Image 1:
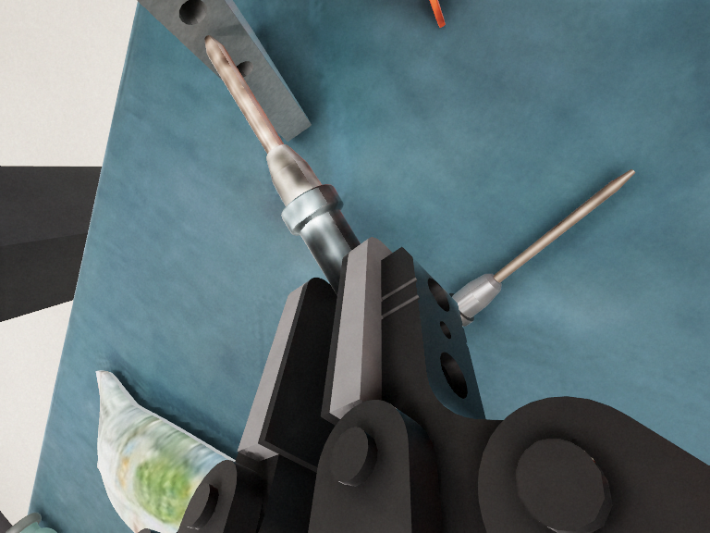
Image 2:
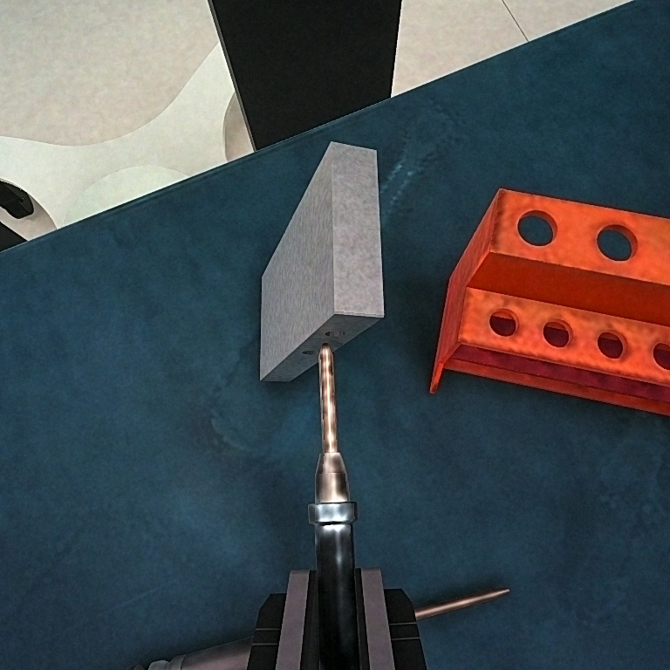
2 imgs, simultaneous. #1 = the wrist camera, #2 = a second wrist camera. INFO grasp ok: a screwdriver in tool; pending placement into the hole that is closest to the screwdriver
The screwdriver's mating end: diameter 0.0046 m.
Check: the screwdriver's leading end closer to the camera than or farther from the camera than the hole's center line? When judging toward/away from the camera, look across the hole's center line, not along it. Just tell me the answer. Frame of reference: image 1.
farther
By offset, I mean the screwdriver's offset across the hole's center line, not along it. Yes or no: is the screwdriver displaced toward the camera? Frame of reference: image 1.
No
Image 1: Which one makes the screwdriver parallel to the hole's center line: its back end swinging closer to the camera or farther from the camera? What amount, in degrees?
5 degrees farther
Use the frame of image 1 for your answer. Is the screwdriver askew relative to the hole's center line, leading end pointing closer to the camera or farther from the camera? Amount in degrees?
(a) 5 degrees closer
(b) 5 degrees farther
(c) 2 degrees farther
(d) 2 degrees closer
b
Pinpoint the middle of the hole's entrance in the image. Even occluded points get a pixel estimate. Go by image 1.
(193, 12)
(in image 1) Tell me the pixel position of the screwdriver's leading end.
(208, 38)
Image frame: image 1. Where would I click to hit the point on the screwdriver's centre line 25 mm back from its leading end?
(258, 121)
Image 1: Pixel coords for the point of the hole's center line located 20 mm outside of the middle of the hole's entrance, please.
(240, 87)
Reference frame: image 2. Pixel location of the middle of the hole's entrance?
(335, 333)
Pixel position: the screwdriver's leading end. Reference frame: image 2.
(325, 344)
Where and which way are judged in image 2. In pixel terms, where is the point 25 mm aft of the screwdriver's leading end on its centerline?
(328, 422)
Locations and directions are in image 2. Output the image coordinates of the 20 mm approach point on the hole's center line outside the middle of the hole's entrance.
(336, 399)
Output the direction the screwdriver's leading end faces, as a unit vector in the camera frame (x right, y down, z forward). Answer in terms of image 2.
[-0.05, -0.94, 0.34]
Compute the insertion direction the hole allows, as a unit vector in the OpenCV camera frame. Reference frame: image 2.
[-0.02, -0.97, 0.25]
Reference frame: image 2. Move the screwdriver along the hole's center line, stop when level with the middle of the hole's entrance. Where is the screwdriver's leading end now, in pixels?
(325, 338)
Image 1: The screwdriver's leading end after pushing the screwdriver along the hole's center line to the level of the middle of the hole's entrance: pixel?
(204, 33)
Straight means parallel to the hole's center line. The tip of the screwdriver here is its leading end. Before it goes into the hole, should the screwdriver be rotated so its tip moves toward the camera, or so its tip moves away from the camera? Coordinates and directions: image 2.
It should be rotated so its tip moves toward the camera.
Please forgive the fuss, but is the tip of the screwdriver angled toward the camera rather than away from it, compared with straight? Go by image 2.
No
